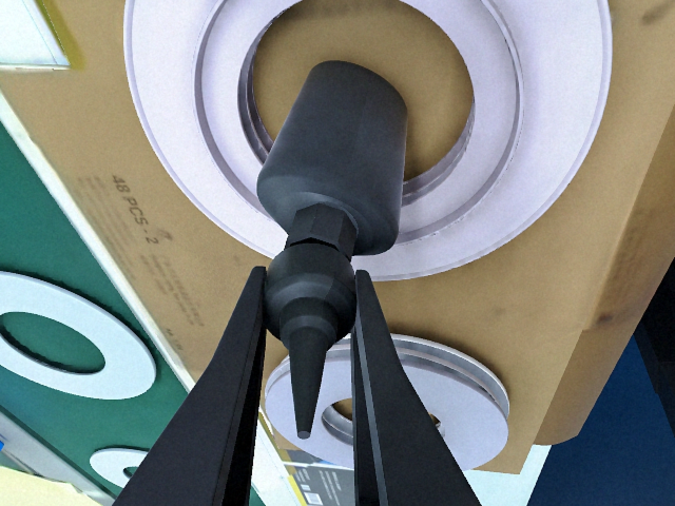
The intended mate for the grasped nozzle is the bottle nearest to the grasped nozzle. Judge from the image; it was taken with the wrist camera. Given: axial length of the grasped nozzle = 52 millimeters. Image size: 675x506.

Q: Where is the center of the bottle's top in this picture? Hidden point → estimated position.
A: (315,260)
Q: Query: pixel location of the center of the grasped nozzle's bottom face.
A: (310,280)
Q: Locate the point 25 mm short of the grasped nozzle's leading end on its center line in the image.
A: (308,339)
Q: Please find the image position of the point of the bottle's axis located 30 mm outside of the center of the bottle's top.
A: (292,345)
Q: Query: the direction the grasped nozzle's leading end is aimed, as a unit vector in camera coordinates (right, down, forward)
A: [-0.02, -0.54, 0.84]
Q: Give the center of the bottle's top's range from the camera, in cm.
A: 13.4 cm
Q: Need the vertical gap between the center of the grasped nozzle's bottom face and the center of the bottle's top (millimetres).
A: 4
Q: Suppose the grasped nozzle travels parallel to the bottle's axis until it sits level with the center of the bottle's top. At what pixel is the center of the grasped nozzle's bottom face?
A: (313,270)
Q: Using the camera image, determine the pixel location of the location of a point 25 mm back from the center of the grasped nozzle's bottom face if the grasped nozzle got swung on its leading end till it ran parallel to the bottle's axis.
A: (291,352)
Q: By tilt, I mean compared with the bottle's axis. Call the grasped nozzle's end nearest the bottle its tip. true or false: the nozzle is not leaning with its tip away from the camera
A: false
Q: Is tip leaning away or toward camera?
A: away
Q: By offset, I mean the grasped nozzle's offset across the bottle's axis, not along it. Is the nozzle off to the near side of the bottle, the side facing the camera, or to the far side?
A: far
